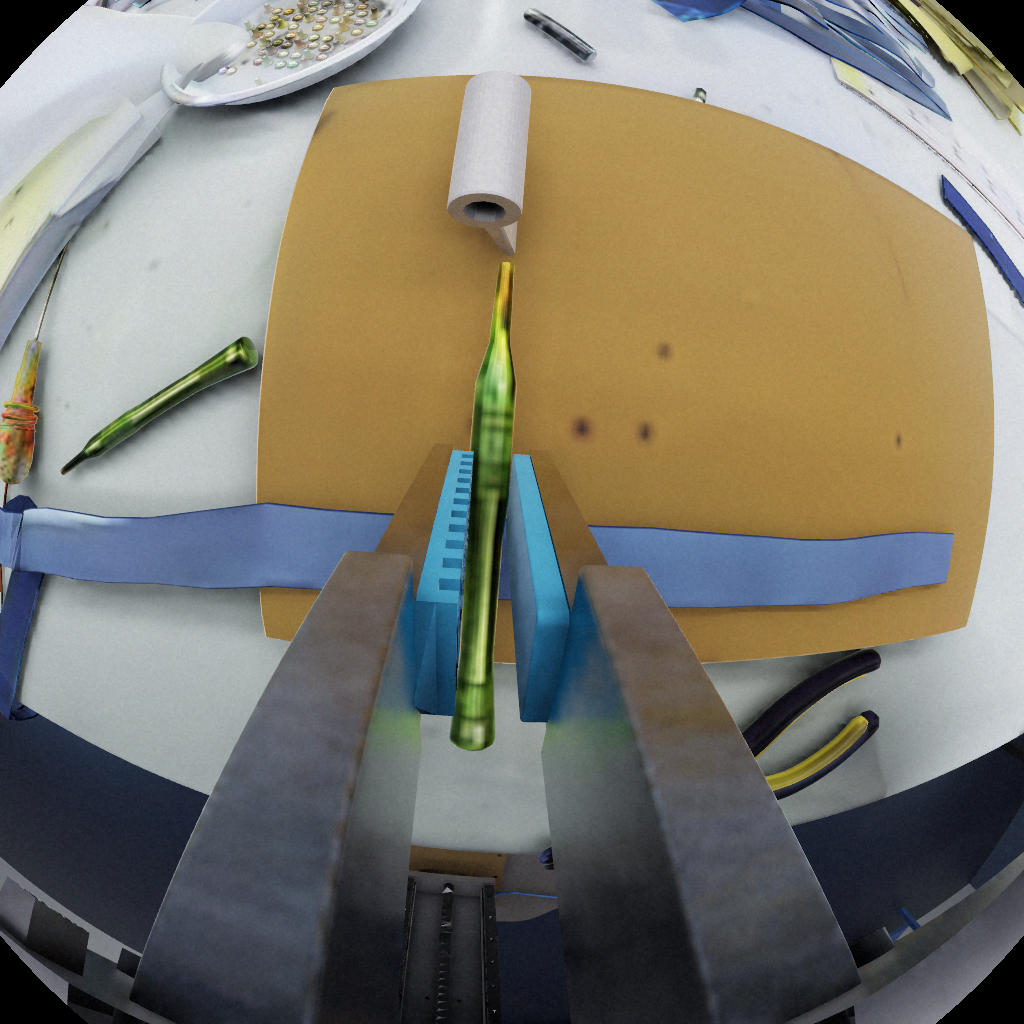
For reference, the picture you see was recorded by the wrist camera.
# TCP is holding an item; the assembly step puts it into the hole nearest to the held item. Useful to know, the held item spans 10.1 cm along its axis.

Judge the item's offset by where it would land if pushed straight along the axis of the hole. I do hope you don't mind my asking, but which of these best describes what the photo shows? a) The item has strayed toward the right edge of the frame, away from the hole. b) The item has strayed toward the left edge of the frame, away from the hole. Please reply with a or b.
a
